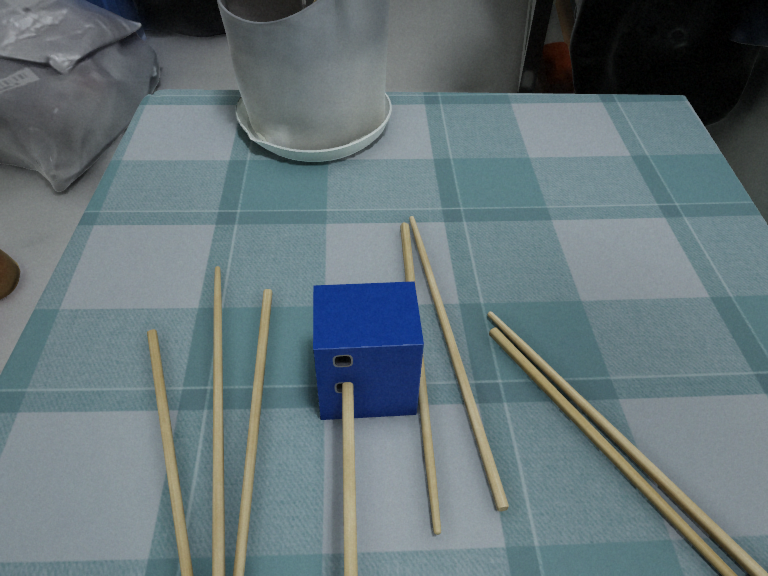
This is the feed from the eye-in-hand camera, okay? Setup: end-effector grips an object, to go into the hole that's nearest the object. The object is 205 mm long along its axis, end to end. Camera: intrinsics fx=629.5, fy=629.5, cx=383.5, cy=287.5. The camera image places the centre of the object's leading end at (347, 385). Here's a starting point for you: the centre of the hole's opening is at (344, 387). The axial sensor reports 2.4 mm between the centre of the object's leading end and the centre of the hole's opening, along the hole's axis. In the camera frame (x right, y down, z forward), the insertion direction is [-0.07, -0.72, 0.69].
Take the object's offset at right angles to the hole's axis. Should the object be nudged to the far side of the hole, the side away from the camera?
Yes
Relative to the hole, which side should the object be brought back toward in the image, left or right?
Left
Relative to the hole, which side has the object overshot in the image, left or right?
Right
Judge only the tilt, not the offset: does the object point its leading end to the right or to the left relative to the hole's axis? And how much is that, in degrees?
Right, 1 degree
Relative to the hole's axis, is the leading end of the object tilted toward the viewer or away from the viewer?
Away
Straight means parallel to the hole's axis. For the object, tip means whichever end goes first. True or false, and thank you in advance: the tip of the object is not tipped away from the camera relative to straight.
False
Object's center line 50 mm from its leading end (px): (349, 479)
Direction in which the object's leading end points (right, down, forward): [-0.06, -0.64, 0.77]
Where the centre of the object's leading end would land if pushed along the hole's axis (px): (347, 381)
